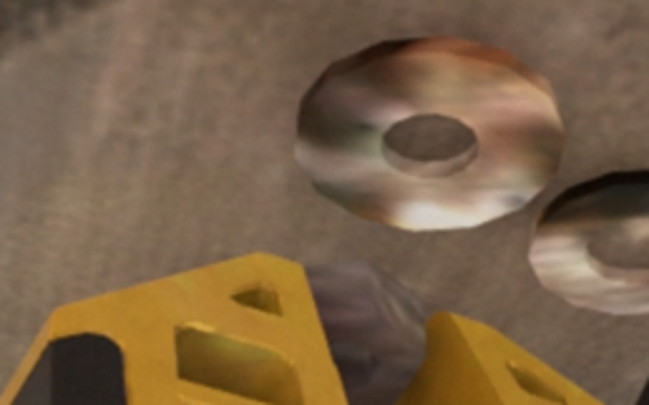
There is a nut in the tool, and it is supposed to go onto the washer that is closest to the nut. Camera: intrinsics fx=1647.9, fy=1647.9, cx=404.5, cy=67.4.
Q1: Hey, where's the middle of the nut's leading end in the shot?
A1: (336,312)
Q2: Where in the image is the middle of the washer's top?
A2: (429,146)
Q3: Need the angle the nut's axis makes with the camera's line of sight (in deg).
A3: 51
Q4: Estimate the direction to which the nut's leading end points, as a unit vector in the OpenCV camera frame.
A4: [-0.05, -0.68, 0.74]
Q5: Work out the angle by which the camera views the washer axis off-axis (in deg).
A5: 50
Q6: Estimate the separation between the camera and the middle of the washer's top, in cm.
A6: 18.0 cm
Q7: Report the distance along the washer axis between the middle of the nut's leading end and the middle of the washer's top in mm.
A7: 21.0 mm
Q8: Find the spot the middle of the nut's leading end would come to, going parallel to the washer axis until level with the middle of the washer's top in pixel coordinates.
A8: (341,152)
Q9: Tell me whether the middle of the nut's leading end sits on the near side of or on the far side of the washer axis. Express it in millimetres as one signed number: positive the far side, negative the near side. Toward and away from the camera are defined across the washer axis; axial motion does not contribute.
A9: 1.1
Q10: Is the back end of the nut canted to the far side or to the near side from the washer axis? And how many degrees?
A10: 5 degrees to the near side
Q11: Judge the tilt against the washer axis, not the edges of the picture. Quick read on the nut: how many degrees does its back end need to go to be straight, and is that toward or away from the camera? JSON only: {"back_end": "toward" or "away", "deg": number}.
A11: {"back_end": "away", "deg": 5}
